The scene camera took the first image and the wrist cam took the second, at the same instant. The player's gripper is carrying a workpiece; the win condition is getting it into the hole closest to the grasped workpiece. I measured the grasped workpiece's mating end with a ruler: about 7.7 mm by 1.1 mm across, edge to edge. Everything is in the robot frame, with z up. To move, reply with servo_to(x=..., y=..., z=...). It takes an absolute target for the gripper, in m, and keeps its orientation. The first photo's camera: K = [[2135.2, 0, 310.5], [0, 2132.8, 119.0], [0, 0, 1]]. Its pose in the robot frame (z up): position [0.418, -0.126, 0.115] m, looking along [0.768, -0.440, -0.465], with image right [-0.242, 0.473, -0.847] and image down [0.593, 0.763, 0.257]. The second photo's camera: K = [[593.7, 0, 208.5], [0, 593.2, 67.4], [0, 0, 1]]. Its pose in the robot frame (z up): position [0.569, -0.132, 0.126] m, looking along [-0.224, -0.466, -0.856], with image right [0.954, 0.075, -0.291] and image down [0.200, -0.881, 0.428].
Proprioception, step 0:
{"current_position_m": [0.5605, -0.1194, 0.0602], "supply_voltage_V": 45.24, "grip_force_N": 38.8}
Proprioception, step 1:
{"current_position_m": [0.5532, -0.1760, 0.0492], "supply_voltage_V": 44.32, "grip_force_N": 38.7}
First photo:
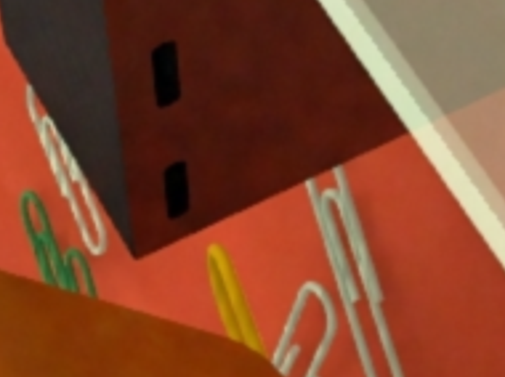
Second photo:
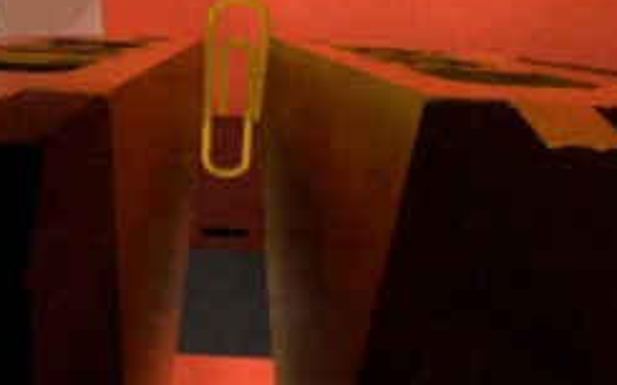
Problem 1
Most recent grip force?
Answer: 38.7 N
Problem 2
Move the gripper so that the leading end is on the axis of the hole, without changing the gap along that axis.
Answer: servo_to(x=0.5521, y=-0.1761, z=0.0449)
